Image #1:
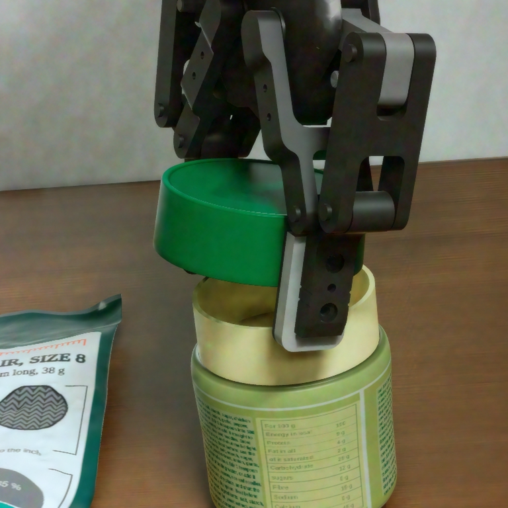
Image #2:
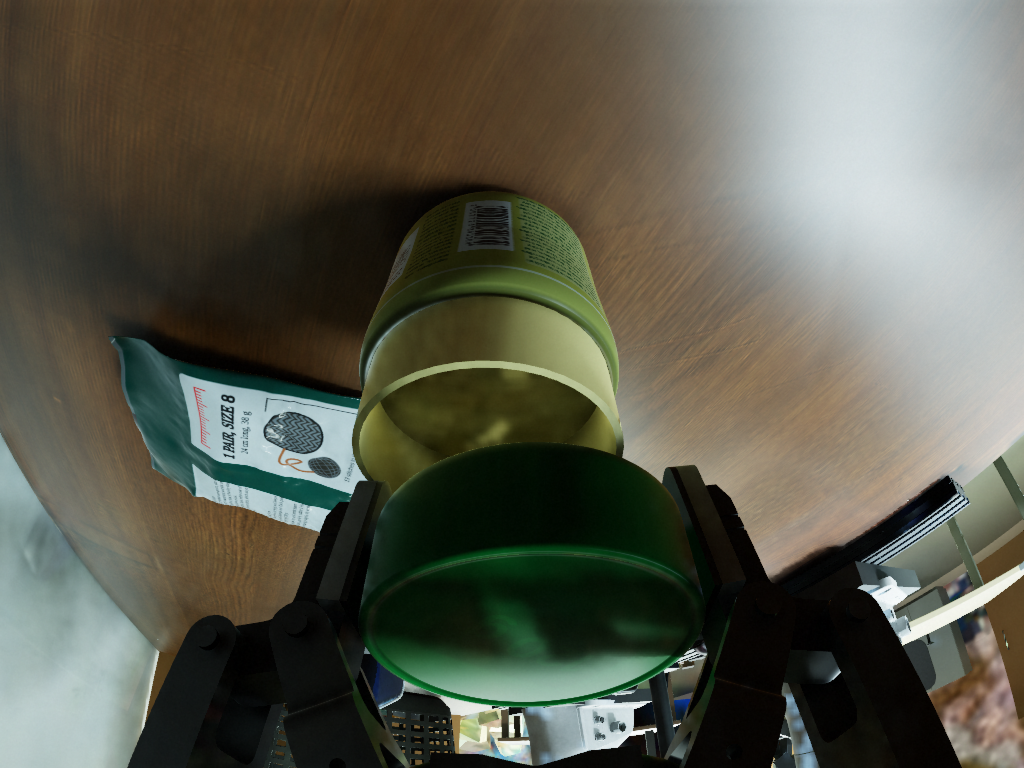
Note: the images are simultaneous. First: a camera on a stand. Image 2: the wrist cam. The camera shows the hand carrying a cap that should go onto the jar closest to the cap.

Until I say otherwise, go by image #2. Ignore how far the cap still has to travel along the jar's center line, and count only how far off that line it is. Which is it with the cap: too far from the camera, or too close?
Too far from the camera, 11 mm.

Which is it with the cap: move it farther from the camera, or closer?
Move it closer to the camera, 11 mm.

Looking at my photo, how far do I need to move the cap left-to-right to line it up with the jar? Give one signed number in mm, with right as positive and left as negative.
-9 mm

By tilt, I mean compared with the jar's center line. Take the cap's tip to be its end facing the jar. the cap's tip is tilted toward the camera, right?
no

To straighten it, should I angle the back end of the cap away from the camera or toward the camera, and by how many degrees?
Away from the camera, 13 degrees
